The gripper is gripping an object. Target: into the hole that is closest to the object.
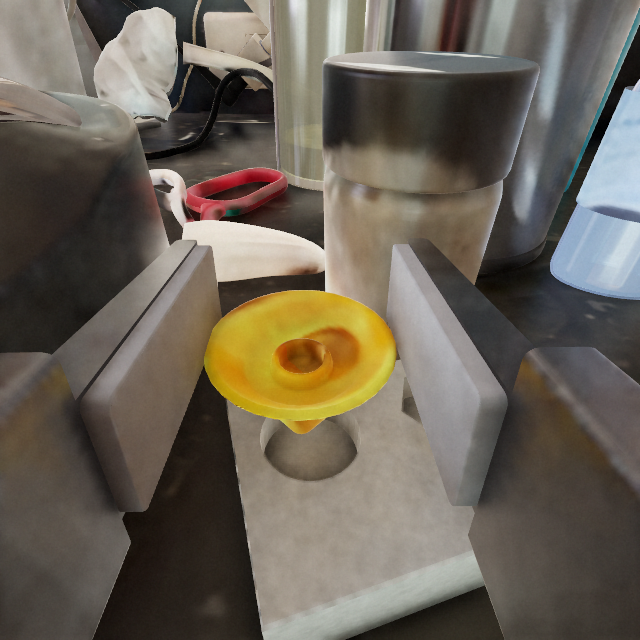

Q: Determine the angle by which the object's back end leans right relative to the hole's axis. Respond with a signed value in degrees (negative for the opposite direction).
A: 0

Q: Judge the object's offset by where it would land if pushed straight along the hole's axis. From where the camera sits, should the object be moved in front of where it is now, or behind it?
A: behind

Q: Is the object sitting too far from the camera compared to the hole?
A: No
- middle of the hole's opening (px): [310, 433]
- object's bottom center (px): [302, 399]
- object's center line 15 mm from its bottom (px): [301, 348]
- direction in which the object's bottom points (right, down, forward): [0.00, 0.79, 0.61]
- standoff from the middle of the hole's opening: 0.0192 m
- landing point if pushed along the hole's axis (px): [303, 450]
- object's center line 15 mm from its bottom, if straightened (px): [301, 349]
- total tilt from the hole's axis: 1°
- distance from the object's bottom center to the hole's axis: 0.0051 m
